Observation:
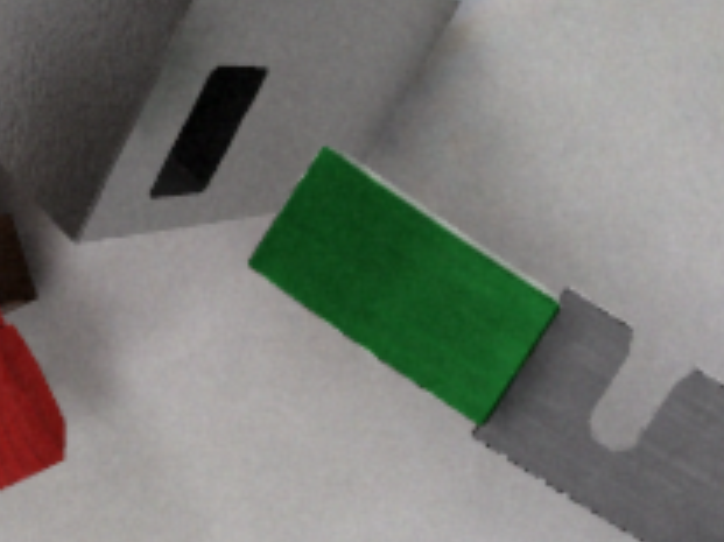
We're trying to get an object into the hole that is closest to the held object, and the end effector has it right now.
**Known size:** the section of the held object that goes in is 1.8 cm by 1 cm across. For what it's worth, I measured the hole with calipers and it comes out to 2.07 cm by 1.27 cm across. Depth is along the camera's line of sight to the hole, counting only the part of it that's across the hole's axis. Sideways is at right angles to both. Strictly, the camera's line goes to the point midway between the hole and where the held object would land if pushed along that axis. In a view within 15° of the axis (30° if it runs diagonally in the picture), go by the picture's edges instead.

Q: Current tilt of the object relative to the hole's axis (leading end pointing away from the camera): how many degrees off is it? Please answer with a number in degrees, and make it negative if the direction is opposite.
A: -9
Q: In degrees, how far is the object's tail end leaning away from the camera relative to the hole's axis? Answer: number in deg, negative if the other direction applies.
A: 9
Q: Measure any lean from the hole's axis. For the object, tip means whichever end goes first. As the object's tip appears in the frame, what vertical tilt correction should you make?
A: Tip tilted up
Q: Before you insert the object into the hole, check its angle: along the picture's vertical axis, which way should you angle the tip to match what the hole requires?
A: Up
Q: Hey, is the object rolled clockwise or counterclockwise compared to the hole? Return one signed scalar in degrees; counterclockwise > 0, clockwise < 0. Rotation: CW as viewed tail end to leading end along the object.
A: -16
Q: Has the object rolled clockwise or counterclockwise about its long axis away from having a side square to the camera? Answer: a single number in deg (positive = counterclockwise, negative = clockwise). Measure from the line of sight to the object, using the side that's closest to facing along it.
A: 8
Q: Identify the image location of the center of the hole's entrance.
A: [208, 132]
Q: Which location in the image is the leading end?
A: [293, 205]
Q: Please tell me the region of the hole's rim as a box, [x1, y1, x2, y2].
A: [146, 64, 271, 199]
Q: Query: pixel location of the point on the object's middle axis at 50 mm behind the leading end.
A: [630, 429]
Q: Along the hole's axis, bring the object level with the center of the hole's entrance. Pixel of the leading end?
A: [208, 130]
